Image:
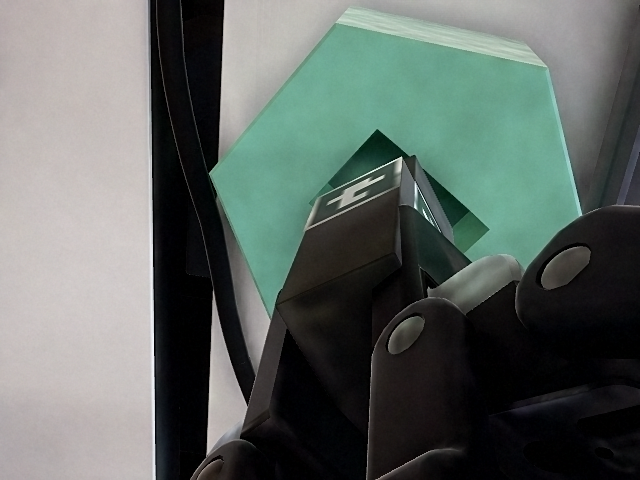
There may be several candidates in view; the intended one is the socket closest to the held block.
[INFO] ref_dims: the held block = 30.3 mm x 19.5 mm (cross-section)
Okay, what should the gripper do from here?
Roll the held block 21° counterclockwise, as seen from its rear end. Shift the held block 2.6 mm away from the camera. Then guide it straight in.

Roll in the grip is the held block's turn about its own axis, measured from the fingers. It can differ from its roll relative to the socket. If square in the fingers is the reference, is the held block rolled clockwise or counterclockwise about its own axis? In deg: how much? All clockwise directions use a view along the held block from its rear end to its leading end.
clockwise, 14°

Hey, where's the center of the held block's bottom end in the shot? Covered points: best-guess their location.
(395, 210)

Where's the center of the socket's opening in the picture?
(398, 216)

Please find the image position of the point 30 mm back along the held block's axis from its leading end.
(390, 262)

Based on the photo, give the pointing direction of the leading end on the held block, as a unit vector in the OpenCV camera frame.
[0.13, -0.37, 0.92]

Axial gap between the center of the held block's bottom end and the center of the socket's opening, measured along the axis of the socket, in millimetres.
2.9 mm

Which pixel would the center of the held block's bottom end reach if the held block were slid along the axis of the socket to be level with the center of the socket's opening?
(395, 205)

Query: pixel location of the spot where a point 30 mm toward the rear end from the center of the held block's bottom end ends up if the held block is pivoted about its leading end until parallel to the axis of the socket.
(390, 266)
